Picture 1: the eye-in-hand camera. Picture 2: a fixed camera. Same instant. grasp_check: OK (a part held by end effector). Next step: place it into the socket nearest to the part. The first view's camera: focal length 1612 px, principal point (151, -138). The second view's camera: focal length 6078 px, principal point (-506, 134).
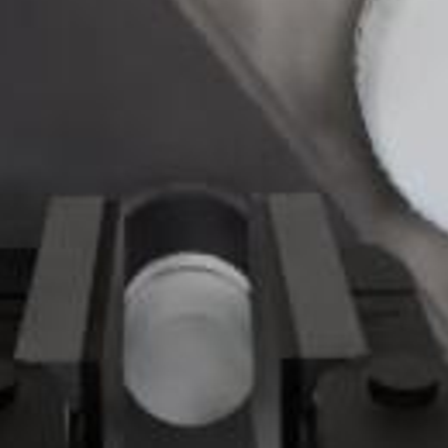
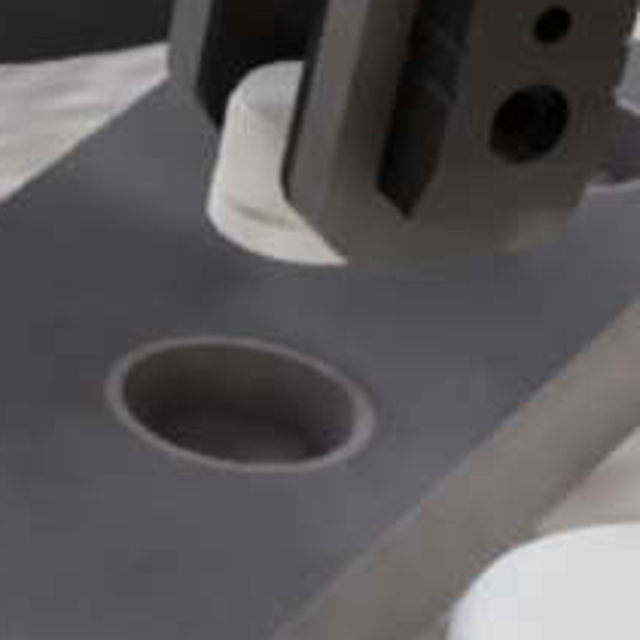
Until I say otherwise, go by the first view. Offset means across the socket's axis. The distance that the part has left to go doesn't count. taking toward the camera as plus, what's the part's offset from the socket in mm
+2.8 mm

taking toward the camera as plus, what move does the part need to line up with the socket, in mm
-2.8 mm

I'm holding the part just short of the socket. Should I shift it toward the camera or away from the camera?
I should shift it away from the camera.
